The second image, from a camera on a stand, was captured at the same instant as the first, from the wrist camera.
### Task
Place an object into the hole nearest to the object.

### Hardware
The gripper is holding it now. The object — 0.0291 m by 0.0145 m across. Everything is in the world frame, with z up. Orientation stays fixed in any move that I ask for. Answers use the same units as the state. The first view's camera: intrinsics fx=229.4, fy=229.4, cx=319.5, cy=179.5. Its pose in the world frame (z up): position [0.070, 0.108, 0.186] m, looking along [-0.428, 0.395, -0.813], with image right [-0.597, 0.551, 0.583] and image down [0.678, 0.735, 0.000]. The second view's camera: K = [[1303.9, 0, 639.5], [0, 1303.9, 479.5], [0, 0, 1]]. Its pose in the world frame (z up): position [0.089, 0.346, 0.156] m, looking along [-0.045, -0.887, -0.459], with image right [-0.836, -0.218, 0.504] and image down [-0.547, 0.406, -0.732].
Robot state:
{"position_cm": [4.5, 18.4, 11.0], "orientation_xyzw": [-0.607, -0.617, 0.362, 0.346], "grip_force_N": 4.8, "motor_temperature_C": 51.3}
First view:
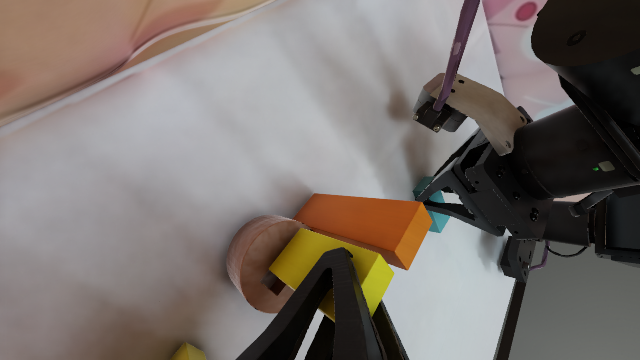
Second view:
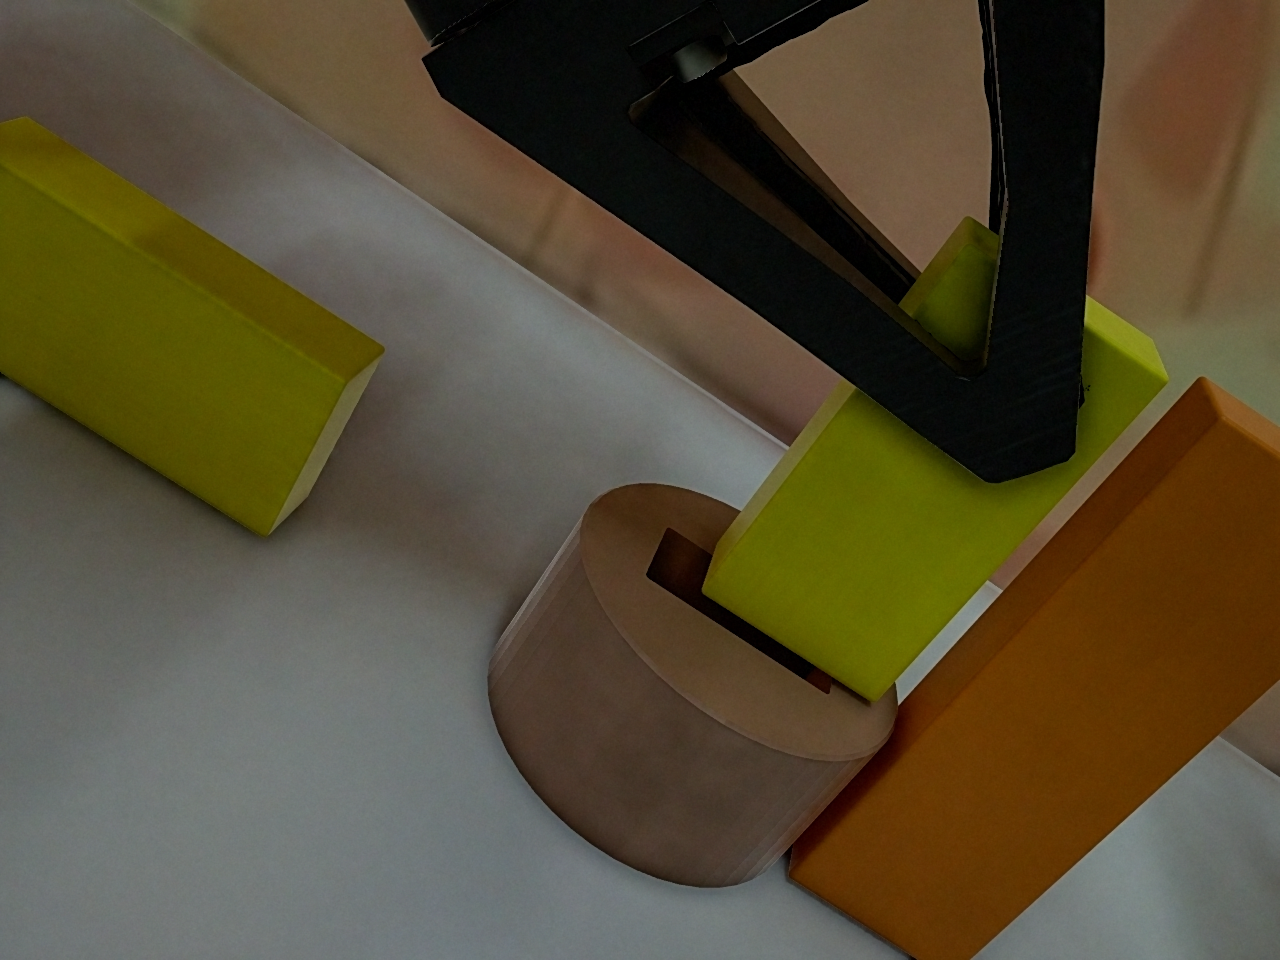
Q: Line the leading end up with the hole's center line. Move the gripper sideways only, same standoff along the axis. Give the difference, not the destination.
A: [0.7, 0.2, 0.0]
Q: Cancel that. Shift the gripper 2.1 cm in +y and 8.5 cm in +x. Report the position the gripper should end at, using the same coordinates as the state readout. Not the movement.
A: [13.0, 20.5, 11.0]
